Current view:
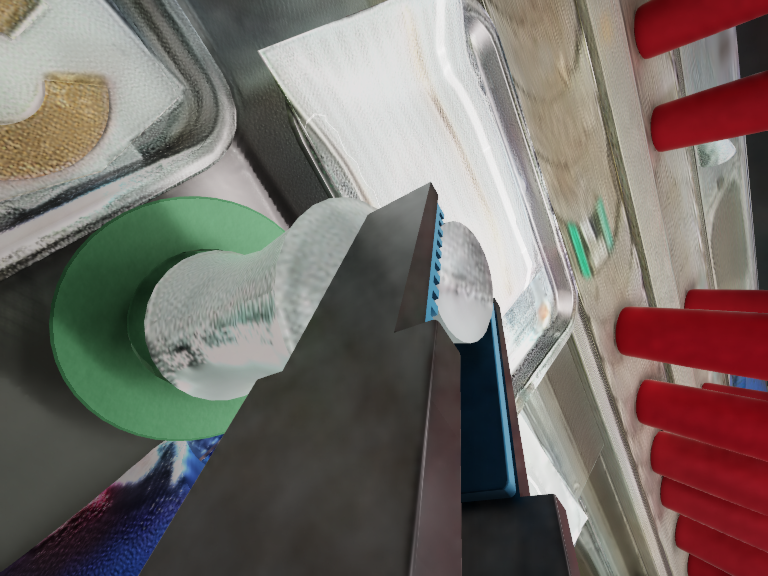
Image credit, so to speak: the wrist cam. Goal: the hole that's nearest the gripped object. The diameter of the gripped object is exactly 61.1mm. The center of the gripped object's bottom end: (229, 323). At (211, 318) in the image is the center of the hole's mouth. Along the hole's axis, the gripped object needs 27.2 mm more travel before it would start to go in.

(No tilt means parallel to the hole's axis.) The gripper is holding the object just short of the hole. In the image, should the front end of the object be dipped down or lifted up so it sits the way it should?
up
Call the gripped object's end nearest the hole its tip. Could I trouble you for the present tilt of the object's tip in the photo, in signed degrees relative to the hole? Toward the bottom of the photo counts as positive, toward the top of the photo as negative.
+10°
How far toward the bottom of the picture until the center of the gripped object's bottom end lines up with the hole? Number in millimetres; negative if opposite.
0.8
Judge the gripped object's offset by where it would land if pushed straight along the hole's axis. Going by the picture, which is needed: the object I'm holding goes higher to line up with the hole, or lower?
lower
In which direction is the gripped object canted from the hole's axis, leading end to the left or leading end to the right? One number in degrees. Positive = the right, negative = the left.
-12
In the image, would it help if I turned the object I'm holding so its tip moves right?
Yes
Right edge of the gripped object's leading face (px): (292, 318)
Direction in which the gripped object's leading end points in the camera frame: [-0.74, 0.15, 0.65]
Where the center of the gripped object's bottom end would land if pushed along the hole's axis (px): (215, 316)
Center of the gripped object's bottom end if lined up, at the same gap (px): (226, 325)
